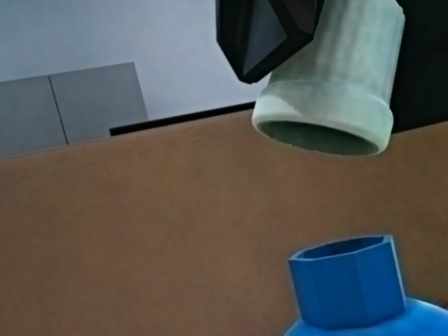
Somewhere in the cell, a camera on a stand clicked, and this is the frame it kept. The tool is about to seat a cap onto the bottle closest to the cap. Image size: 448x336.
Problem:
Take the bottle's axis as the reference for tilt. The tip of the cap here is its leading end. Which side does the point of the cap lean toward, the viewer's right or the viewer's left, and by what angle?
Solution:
The viewer's left, 27°
